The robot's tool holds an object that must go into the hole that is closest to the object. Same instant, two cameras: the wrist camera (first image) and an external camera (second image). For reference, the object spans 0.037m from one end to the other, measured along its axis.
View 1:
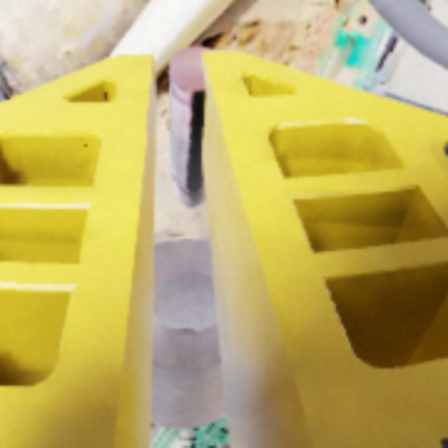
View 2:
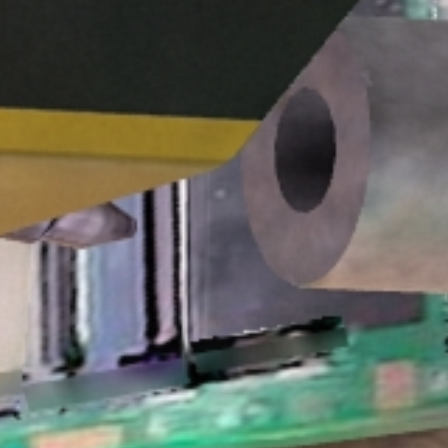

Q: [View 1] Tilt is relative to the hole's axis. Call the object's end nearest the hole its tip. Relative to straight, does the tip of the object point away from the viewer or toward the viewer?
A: away
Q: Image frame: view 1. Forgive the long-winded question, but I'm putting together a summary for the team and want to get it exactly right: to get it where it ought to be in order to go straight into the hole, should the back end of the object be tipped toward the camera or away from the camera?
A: Away
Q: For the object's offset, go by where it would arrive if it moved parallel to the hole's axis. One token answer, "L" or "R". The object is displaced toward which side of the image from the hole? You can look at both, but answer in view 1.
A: L
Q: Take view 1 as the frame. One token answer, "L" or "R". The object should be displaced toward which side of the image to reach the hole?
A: R
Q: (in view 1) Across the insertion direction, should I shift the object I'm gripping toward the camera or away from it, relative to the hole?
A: I should shift it toward the camera.
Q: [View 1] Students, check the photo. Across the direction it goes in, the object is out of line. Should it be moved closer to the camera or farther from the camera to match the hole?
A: Closer
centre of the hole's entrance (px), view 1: [188, 301]
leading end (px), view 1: [191, 203]
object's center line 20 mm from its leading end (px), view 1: [194, 139]
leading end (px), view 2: [131, 227]
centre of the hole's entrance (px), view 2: [305, 150]
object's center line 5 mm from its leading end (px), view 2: [87, 219]
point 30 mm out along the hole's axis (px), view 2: [16, 136]
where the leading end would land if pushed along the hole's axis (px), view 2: [276, 233]
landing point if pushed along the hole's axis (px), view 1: [187, 254]
